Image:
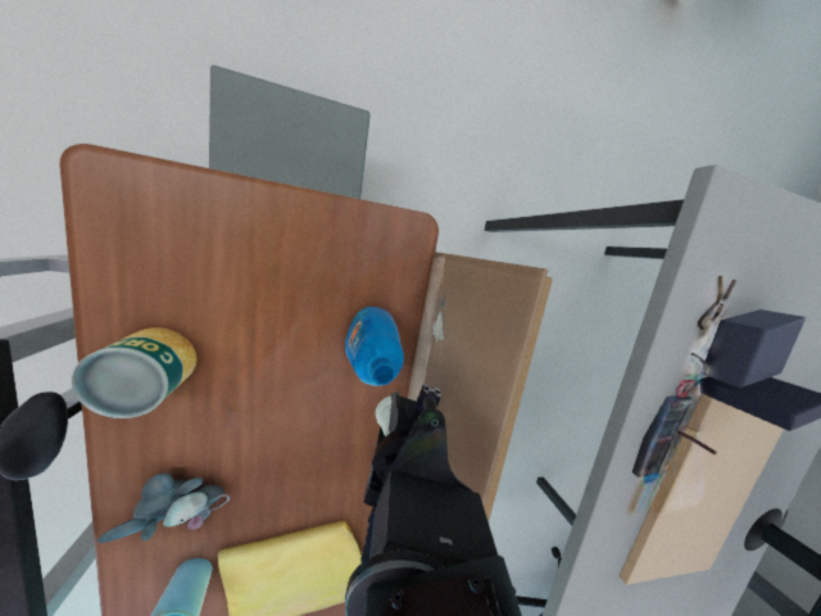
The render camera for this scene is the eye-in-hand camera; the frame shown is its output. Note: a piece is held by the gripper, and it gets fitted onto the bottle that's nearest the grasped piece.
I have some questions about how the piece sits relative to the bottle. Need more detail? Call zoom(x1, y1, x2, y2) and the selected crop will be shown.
zoom(320, 310, 450, 440)
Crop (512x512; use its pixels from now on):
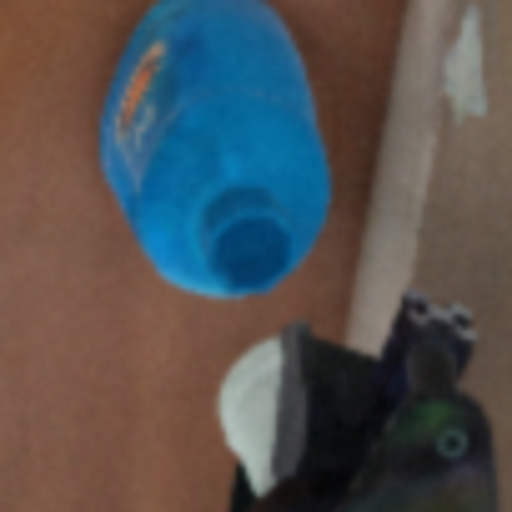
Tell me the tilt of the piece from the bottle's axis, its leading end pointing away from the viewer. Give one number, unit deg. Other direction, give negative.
-4
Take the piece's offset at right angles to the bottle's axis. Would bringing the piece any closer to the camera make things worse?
No
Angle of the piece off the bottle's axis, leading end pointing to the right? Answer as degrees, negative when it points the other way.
-1
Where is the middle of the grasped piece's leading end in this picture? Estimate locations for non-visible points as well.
[285, 390]
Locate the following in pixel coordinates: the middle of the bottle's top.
[252, 251]
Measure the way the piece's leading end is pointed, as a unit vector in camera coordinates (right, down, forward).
[-0.28, -0.30, 0.91]
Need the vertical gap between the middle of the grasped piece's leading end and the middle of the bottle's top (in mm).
31 mm
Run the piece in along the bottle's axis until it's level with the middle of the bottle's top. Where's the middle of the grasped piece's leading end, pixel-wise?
[258, 309]
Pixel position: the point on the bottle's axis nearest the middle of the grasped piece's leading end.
[279, 327]
